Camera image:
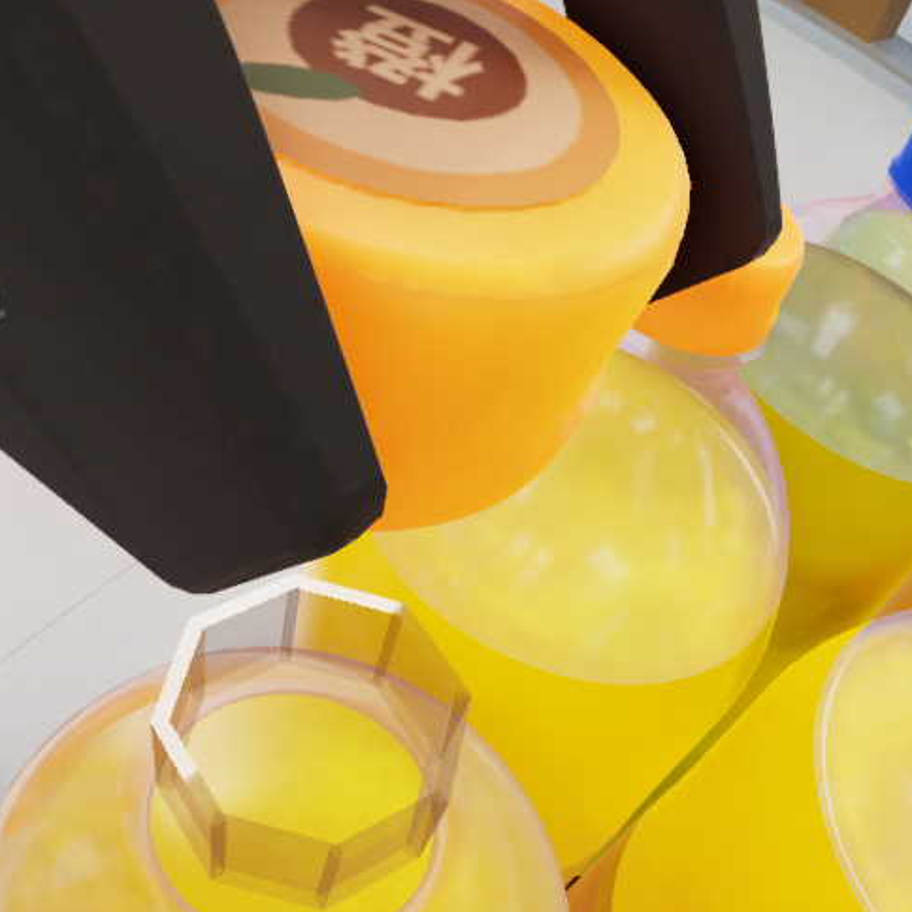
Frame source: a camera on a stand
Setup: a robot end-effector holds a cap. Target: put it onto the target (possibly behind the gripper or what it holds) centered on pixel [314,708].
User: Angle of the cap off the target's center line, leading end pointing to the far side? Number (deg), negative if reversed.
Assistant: 4

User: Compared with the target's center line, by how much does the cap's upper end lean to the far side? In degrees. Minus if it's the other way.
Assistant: -4

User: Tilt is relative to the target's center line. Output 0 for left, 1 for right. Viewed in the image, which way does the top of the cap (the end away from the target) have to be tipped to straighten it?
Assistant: 0

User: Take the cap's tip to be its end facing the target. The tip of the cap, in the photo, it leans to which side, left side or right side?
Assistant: left

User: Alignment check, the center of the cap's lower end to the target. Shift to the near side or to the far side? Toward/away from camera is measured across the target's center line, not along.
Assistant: Near side

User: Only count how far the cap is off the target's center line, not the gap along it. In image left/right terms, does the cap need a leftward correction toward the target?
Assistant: No

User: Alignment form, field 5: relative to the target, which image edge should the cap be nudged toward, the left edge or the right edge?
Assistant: Right edge
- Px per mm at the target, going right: 12.5
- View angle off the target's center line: 28°

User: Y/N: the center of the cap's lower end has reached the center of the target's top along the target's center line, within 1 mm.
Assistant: No
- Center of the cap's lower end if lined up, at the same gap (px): (382, 387)
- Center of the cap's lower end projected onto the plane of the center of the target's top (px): (278, 631)
